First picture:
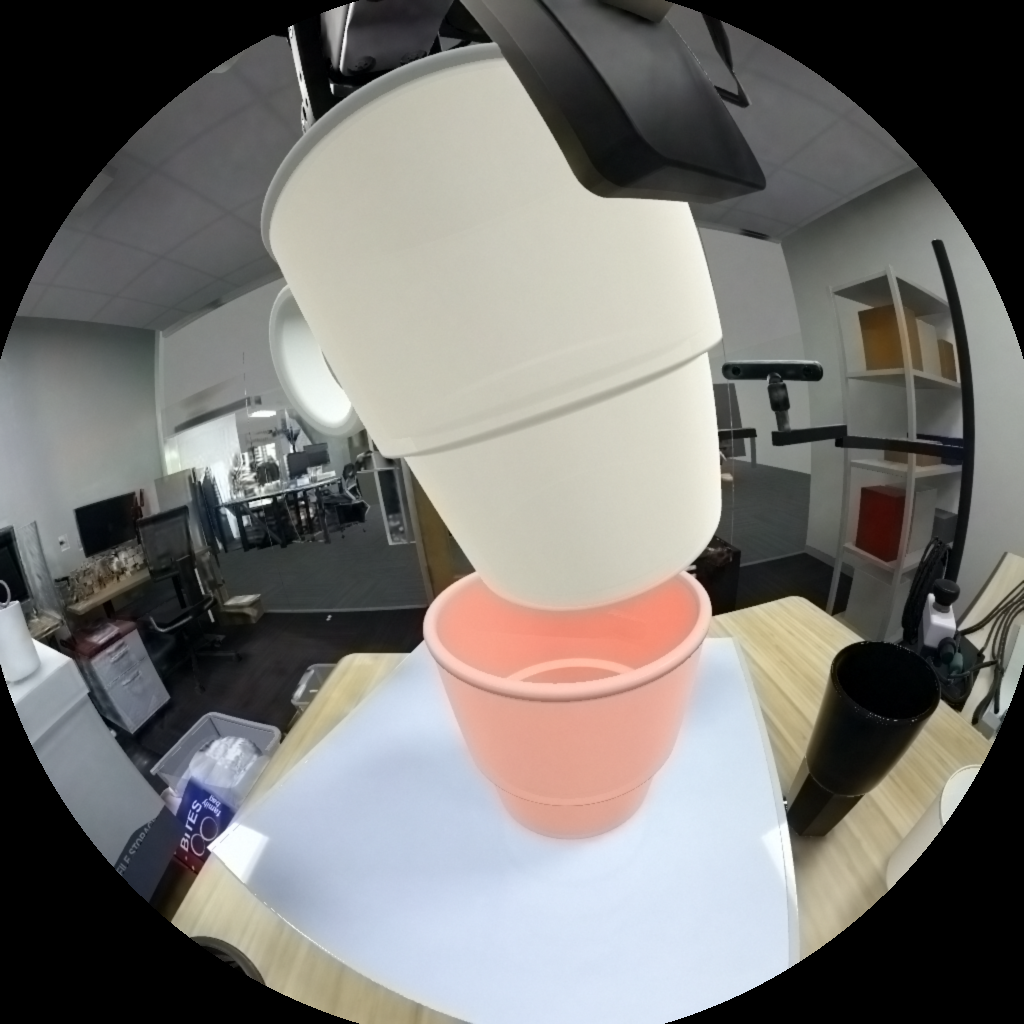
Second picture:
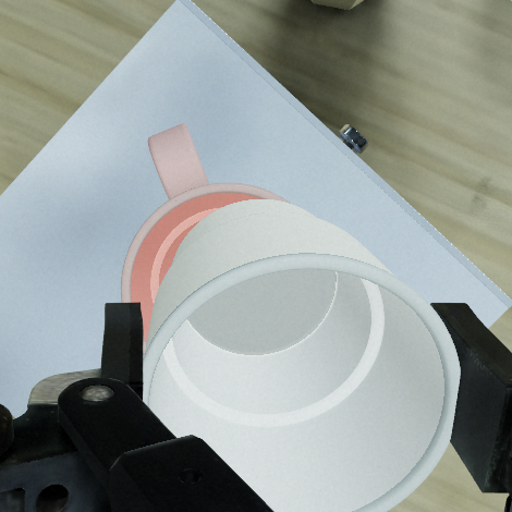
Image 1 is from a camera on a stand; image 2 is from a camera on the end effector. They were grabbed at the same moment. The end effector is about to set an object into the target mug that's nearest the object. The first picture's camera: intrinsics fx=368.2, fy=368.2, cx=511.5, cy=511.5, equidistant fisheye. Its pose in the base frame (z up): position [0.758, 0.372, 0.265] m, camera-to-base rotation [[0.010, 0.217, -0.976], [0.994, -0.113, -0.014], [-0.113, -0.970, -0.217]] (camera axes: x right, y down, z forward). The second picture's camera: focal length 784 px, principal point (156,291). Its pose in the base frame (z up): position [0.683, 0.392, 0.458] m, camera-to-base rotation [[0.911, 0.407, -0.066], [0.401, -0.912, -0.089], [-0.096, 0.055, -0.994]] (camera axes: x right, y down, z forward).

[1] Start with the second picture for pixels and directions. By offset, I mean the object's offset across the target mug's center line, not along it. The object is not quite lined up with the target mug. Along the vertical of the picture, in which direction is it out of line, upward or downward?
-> Upward
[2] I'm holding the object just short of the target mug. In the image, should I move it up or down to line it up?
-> down
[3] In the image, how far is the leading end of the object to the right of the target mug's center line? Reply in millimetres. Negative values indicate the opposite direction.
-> 8.1
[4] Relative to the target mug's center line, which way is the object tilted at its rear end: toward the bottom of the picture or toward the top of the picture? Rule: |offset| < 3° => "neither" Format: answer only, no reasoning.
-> down
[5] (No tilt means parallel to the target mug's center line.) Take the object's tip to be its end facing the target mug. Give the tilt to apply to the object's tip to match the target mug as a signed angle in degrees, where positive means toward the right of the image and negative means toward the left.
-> +5°
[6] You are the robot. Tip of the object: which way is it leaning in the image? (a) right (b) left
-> b
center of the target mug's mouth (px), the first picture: (565,597)
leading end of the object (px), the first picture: (596,524)
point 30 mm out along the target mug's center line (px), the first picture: (554,458)
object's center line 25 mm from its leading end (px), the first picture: (553,398)
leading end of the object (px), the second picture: (256,281)
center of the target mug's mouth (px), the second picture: (226,289)
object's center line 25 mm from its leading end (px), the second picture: (268,320)
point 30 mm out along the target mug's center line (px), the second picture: (225,296)
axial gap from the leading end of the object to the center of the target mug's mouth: 17.3 mm
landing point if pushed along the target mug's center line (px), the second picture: (254,279)
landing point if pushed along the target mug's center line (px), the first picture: (599,606)
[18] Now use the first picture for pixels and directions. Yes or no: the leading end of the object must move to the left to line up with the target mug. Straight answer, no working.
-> yes
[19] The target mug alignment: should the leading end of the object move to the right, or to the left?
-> left
